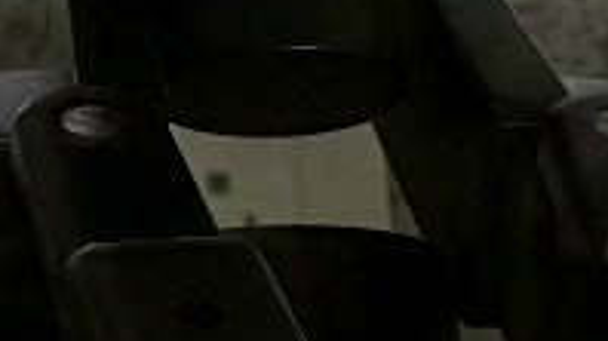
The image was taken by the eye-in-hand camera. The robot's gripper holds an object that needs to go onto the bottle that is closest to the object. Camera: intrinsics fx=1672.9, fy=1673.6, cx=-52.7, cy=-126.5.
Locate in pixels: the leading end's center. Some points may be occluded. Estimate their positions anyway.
[280, 260]

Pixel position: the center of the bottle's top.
[274, 98]

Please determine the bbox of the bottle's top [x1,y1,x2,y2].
[139, 49, 412, 140]

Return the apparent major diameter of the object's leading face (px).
332 px

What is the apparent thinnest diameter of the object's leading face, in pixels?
72 px

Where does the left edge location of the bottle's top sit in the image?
[138, 103]

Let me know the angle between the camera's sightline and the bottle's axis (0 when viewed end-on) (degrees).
70.6°

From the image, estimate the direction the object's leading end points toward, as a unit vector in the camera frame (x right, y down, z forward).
[0.02, -0.90, 0.43]

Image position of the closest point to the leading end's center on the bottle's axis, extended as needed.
[283, 245]

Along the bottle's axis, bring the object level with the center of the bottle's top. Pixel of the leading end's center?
[271, 117]

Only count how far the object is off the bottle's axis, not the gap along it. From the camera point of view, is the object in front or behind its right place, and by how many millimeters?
Behind, 5 mm

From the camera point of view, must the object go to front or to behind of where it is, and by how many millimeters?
To front, 5 mm

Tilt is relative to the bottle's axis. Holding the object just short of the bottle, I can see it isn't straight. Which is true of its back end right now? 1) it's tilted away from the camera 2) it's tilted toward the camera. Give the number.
1

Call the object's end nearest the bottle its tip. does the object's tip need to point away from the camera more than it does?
yes

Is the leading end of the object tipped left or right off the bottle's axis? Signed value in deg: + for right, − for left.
-0.2

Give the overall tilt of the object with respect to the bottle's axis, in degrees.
1.8°
